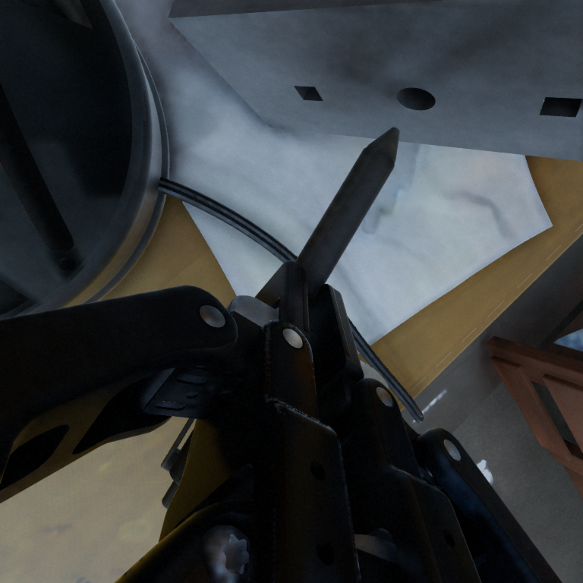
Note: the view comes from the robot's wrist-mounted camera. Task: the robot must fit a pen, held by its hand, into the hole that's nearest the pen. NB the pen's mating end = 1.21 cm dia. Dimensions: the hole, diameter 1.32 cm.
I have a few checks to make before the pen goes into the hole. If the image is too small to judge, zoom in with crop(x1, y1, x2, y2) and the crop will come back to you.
crop(290, 20, 530, 260)
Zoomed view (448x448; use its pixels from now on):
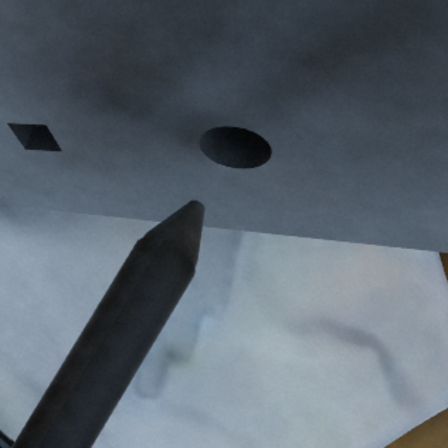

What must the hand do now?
Swing the pen's tail end 11.9° right and 8.0° away from the camera, pivoting on its leading end. Shift the pen 3.1 mm right and 1.6 mm away from the camera. Then slide it straight in.
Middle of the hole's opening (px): [234, 148]
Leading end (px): [198, 204]
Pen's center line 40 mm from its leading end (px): [87, 387]
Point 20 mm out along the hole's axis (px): [200, 252]
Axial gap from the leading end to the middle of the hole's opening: 12.2 mm
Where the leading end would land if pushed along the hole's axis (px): [219, 139]
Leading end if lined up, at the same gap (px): [213, 212]
